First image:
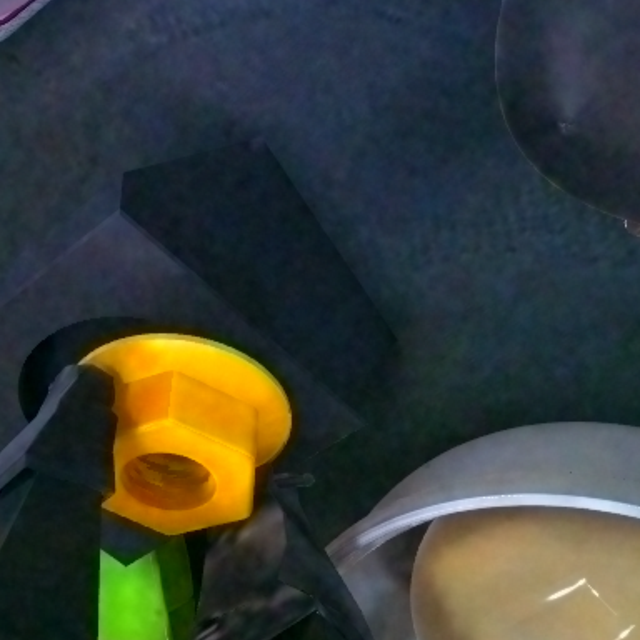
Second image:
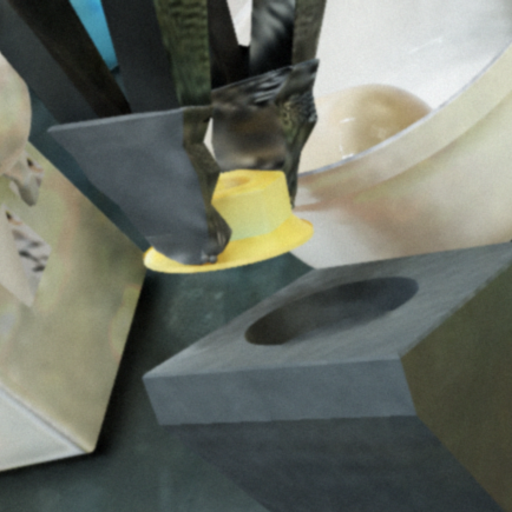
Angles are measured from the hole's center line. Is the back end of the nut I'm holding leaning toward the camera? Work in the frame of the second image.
Yes.
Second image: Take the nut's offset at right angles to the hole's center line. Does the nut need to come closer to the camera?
Yes.
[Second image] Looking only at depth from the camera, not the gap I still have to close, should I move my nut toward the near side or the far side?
Toward the near side.
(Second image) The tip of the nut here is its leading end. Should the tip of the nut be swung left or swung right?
It should be swung right.
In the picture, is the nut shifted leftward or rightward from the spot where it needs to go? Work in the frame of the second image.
It's shifted leftward.
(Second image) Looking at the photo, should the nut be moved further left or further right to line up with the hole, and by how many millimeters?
Further right, 15.6 mm
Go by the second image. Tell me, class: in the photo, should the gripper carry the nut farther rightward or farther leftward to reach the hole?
It should carry it farther rightward.
